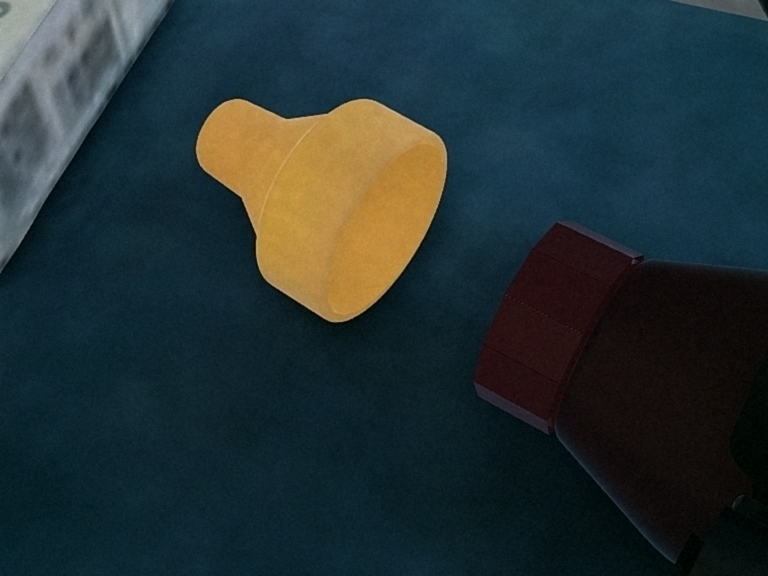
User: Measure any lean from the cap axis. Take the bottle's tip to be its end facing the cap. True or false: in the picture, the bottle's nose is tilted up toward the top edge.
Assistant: False
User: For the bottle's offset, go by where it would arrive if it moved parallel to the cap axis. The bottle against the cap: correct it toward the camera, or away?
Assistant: away
